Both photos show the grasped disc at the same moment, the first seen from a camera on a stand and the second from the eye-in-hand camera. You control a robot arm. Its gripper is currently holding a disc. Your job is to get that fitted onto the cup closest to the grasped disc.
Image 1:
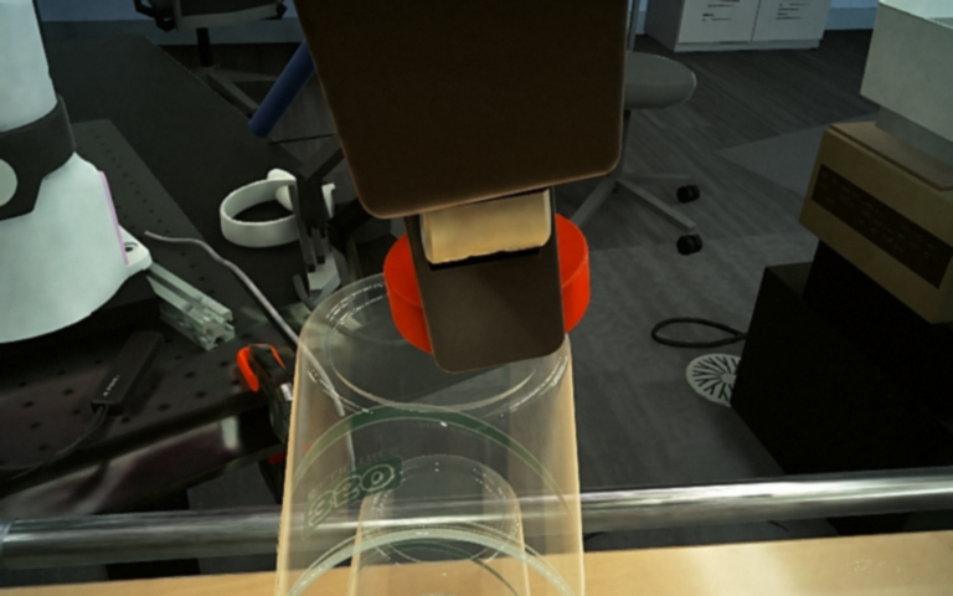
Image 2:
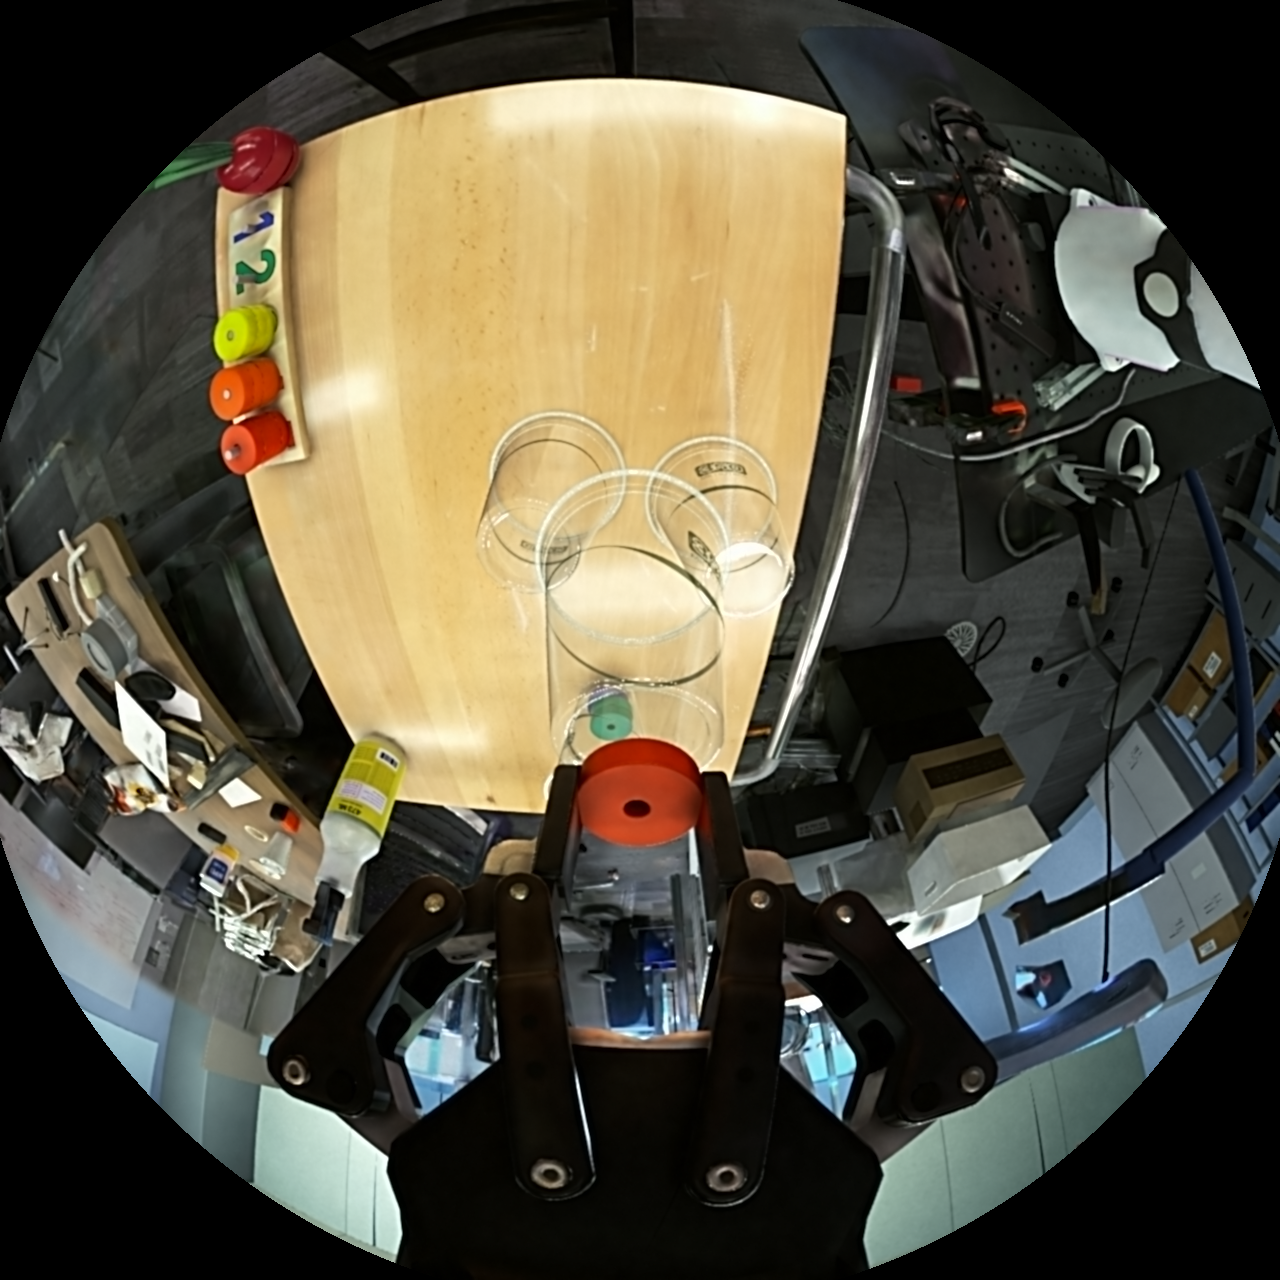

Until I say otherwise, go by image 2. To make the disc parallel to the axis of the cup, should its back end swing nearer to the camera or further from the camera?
Further
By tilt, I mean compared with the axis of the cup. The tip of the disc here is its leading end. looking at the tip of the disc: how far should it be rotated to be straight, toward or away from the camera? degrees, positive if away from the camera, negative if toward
-9°
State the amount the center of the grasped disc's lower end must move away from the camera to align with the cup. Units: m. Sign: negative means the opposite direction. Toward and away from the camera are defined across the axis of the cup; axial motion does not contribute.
-0.0103
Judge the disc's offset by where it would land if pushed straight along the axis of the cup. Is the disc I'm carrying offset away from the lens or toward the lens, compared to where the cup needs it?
It's offset away from the lens.
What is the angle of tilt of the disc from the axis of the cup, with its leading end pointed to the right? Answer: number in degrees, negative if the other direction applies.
1
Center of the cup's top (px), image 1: (435, 343)
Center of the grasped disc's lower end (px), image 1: (490, 299)
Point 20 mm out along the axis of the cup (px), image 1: (436, 252)
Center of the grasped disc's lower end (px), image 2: (639, 783)
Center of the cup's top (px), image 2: (638, 736)
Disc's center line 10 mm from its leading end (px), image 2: (639, 808)
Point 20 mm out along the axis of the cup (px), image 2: (640, 793)
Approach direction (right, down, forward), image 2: [-0.03, -0.61, 0.79]
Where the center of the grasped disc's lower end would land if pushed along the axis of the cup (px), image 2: (638, 757)
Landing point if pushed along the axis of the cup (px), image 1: (488, 341)
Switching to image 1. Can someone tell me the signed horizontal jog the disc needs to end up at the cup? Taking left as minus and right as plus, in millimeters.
-10.1 mm
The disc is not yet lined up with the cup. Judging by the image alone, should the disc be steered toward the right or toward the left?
Toward the left
